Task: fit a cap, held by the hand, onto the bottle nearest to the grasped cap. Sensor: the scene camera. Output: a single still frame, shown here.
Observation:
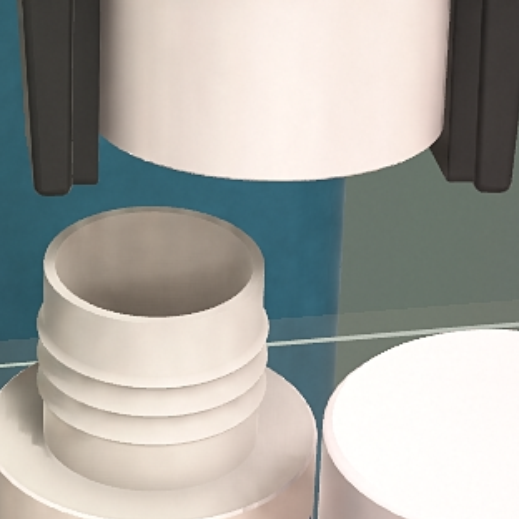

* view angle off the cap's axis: 69 deg

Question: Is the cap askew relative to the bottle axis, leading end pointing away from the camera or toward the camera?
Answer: toward

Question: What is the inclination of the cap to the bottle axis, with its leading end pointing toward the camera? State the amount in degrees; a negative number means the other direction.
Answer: 9
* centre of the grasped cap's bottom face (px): [266, 117]
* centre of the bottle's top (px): [154, 263]

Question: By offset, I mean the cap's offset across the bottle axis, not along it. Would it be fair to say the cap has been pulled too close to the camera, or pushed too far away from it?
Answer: pulled

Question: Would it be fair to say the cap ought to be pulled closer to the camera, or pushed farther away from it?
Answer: pushed
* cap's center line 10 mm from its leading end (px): [269, 34]
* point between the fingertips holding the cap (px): [263, 159]
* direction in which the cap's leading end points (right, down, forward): [0.00, 0.91, 0.42]
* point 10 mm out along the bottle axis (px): [155, 190]
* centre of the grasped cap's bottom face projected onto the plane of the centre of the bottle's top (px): [259, 271]

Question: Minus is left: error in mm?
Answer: 12.4 mm
